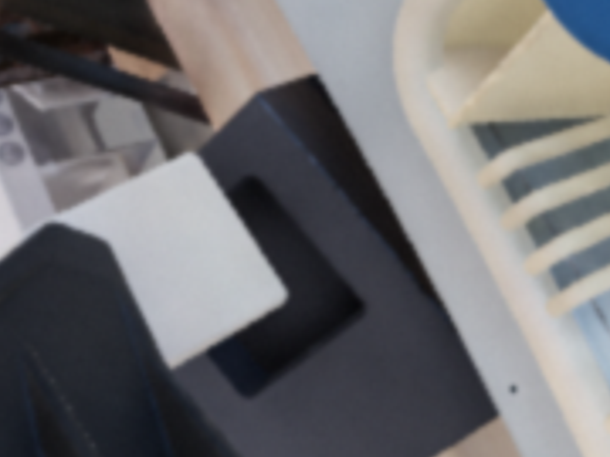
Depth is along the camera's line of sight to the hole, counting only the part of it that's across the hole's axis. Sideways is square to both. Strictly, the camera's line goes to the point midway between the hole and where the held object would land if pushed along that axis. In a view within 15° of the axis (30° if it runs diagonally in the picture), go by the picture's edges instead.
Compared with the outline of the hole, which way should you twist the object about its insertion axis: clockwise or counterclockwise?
Twist it counterclockwise.
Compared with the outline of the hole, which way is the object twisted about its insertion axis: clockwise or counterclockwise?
It's twisted clockwise.
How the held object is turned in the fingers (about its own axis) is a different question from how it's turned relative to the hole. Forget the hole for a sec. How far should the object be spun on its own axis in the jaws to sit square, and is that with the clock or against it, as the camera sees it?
7 degrees against the clock
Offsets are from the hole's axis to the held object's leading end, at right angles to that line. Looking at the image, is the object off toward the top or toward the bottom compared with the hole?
It's off toward the top of the image.
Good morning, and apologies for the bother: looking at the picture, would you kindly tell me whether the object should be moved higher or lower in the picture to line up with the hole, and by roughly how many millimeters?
Lower, by 13.8 mm
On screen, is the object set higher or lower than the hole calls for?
higher
